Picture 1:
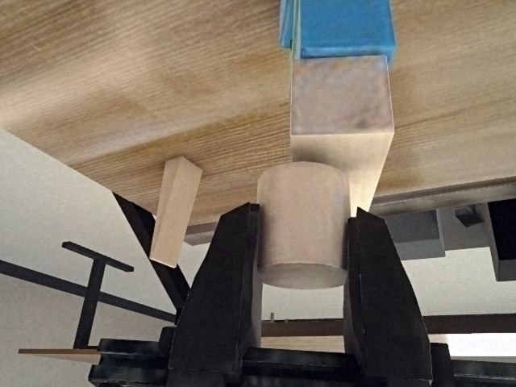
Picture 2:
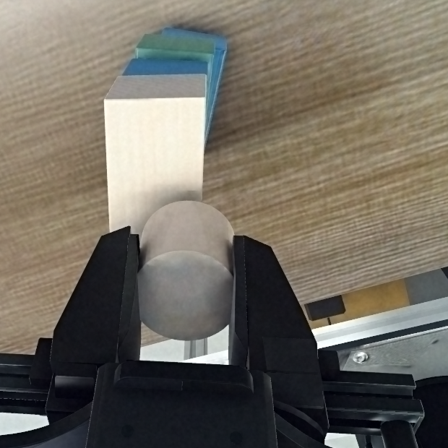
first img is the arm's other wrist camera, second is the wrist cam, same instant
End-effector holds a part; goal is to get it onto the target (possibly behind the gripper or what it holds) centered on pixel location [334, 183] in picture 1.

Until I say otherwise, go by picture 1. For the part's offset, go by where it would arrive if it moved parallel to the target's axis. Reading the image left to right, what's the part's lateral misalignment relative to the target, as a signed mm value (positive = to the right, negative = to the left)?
-10 mm
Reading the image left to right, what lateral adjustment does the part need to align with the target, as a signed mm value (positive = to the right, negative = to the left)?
+10 mm
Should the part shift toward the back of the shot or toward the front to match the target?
Toward the back
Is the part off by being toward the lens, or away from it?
Toward the lens, 13 mm.
